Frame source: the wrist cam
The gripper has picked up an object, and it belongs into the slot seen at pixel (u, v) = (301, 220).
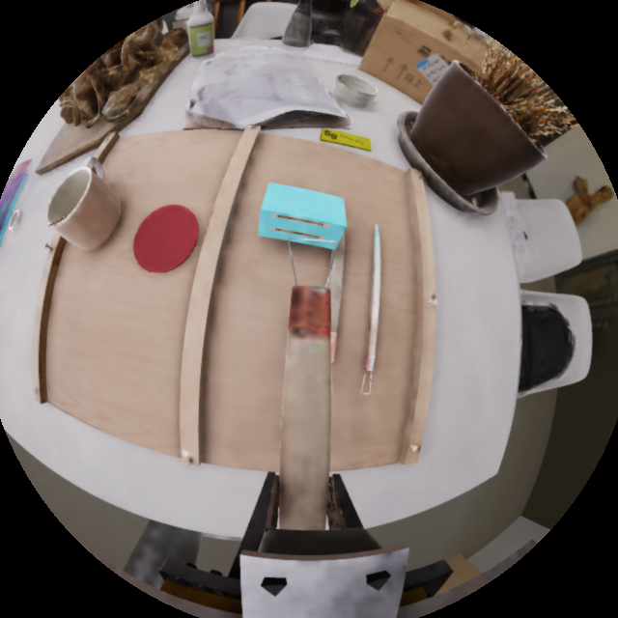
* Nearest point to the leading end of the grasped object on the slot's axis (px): [299, 239]
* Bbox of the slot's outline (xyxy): [277, 215, 324, 225]
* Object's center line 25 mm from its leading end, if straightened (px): [312, 262]
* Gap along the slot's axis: 25.2 mm
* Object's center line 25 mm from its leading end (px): [312, 262]
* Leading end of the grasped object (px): [313, 239]
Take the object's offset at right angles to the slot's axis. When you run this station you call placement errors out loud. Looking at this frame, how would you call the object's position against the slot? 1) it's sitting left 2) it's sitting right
2
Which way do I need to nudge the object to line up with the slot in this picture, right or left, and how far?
Left, 11.5 mm
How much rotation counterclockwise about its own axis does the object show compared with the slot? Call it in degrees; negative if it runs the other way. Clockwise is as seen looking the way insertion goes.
10
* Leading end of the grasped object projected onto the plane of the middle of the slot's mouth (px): [314, 220]
